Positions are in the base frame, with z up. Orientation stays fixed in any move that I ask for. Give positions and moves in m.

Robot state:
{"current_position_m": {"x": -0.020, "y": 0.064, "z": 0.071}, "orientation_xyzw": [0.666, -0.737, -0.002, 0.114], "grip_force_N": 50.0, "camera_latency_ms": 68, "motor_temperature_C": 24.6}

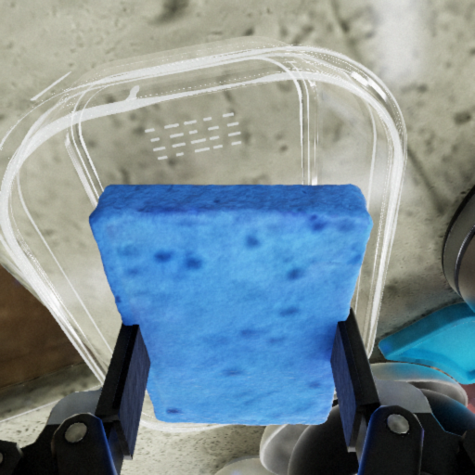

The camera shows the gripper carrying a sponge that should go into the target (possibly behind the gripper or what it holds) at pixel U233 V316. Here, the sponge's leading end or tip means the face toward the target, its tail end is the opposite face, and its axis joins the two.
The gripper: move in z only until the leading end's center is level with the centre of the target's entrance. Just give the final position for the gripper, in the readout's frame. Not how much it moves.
{"x": -0.020, "y": 0.064, "z": 0.061}

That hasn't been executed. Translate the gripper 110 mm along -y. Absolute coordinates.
{"x": -0.020, "y": -0.046, "z": 0.071}

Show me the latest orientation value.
[0.666, -0.737, -0.002, 0.114]
